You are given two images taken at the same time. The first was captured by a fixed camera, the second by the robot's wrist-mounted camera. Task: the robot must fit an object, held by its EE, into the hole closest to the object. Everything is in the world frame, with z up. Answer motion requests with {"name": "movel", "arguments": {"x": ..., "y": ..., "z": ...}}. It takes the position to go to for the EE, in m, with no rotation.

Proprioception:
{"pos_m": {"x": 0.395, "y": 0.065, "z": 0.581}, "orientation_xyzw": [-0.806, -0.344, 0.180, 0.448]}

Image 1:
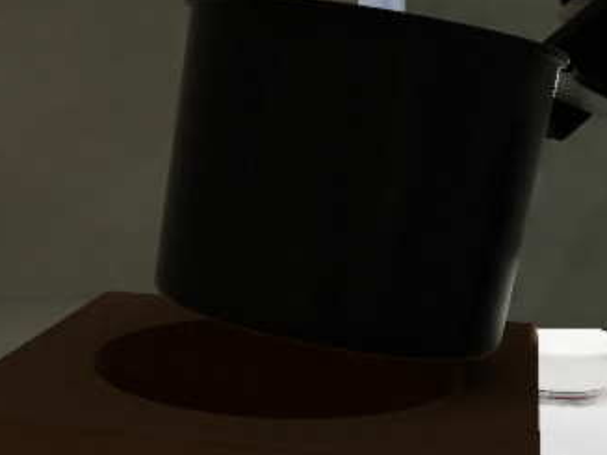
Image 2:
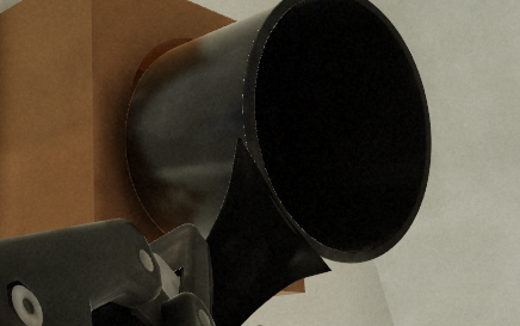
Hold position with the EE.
{"name": "movel", "arguments": {"x": 0.395, "y": 0.065, "z": 0.581}}

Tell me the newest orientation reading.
[-0.806, -0.344, 0.180, 0.448]
